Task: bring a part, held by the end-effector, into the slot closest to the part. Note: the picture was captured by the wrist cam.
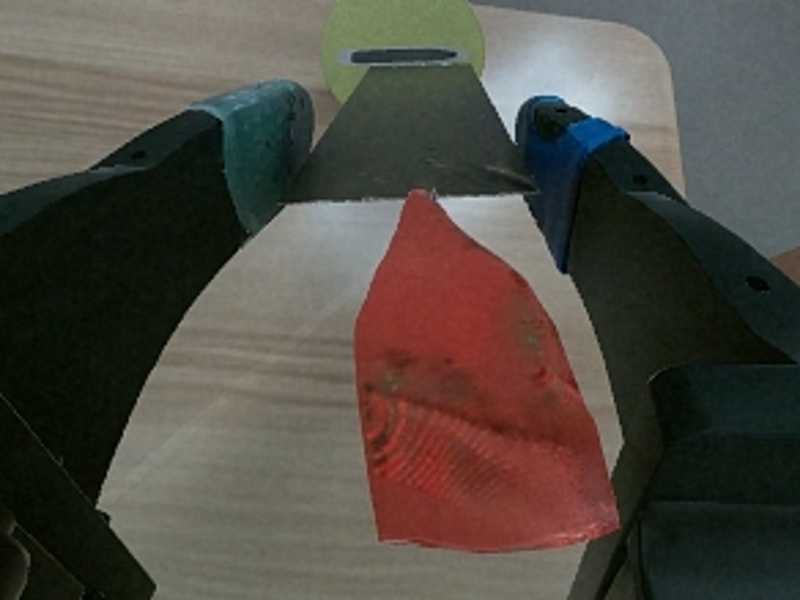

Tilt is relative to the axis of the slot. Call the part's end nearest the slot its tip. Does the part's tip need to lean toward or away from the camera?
It needs to lean toward the camera.
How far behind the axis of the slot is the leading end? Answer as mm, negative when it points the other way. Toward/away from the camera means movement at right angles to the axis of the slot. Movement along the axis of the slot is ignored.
-0.9
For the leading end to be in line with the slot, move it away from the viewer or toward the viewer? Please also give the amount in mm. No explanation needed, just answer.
Away, 0.9 mm
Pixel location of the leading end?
(420, 65)
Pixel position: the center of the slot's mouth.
(404, 55)
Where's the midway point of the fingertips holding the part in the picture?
(419, 91)
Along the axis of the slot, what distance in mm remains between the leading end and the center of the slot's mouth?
Can't tell exactly from this far: about 0 to 23 mm. A closer look would help.
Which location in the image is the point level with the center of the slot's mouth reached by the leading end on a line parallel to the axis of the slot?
(420, 53)
